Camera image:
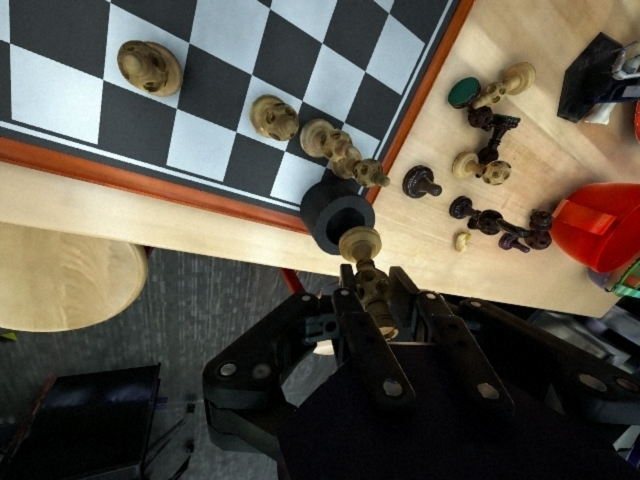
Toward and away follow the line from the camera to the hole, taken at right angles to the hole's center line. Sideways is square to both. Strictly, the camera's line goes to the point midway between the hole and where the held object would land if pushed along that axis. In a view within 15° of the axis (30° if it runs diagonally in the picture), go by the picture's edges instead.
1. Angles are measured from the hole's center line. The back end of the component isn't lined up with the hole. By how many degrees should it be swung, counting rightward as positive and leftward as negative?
+19°
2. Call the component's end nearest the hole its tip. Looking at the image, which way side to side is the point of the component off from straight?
Right
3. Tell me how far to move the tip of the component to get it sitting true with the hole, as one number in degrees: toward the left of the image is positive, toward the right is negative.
19°
